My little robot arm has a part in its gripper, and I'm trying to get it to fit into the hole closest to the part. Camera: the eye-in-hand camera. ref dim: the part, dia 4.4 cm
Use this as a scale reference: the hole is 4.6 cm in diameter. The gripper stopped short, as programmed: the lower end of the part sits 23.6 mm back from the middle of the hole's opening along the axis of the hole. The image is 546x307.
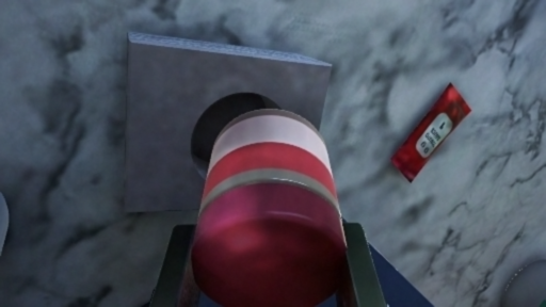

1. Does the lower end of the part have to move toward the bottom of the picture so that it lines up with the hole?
Yes
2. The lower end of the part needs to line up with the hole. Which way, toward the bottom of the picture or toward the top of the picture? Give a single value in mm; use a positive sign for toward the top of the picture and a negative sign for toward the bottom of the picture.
-3.0
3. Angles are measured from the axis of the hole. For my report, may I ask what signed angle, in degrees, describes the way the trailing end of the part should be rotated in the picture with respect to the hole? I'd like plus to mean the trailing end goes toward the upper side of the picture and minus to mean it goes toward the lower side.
+12.9°
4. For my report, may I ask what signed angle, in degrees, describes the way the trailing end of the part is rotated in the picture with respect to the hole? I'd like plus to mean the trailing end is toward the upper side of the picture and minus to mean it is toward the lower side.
-12.9°
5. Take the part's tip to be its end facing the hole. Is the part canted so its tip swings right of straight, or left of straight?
Right
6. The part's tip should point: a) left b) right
a
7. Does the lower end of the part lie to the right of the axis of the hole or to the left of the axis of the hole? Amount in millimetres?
4.0 mm right
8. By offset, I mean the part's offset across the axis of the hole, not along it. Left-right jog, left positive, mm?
4.0 mm
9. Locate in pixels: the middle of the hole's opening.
(243, 144)
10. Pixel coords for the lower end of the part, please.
(269, 156)
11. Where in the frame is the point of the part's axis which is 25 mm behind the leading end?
(269, 200)
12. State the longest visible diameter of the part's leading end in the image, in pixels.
111
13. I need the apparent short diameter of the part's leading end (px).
90
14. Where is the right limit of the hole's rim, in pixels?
(291, 137)
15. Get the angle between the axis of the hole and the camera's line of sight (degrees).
25.7
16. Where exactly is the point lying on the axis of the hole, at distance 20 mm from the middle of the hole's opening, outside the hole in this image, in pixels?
(257, 161)
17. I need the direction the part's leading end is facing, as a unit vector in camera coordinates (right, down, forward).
[-0.01, -0.58, 0.82]
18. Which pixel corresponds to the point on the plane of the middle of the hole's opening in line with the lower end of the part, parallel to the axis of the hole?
(251, 136)
